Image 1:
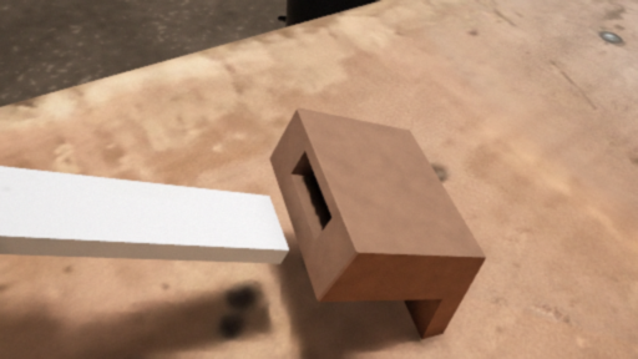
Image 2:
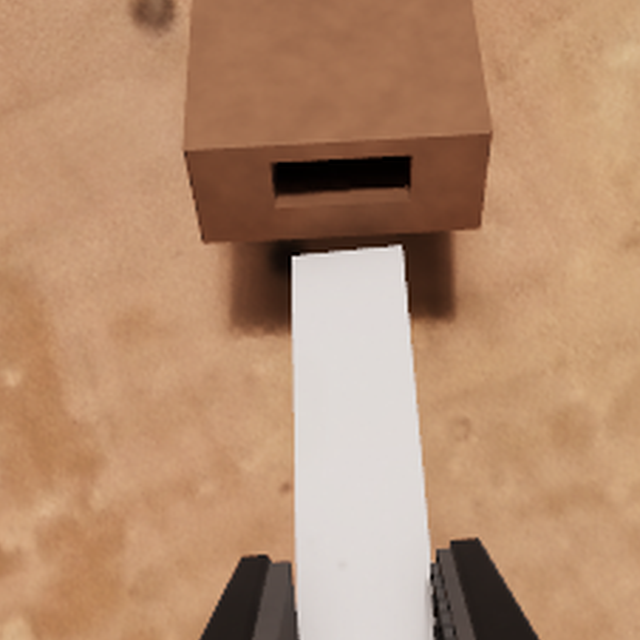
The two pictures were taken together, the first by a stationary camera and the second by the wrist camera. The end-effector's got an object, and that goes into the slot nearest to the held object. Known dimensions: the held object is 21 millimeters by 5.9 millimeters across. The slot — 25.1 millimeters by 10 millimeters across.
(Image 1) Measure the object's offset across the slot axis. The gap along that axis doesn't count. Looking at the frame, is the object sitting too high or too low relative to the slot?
Too low
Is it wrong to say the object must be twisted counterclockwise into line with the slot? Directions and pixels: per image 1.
Yes
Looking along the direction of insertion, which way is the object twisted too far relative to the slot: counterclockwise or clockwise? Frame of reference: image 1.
counterclockwise
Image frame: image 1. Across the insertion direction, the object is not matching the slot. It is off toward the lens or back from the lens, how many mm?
Back from the lens, 11 mm.
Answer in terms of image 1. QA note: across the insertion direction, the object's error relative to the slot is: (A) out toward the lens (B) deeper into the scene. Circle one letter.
B
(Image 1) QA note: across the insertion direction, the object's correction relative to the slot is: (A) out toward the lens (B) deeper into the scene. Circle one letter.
A
